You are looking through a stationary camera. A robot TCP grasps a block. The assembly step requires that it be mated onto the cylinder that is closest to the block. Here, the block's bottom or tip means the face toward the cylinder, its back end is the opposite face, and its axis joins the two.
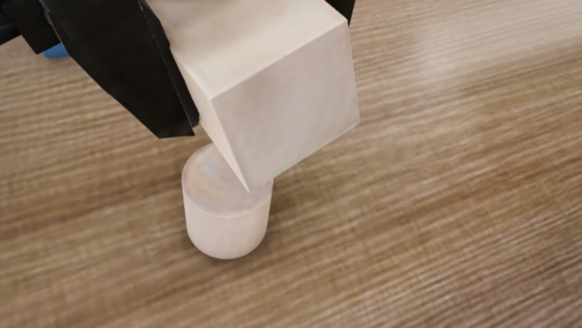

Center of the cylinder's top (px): (228, 176)
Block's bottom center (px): (242, 82)
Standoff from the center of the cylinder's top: 42.8 mm
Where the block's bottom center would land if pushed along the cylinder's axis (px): (238, 174)
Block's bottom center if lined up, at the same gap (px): (230, 83)
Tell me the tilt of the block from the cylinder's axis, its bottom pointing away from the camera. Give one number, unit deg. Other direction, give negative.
-3
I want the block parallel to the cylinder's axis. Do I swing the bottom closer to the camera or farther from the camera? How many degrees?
Farther, 3 degrees
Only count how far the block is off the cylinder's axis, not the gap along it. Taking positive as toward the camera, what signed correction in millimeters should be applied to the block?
+0.8 mm
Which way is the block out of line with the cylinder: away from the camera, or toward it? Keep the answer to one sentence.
It is out of line away from the camera.
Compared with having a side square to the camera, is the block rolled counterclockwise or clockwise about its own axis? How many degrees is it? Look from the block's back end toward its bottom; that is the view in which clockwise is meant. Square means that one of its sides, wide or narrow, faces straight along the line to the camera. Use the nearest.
Counterclockwise, 15 degrees
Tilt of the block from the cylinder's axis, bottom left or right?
Right
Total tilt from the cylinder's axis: 16 degrees
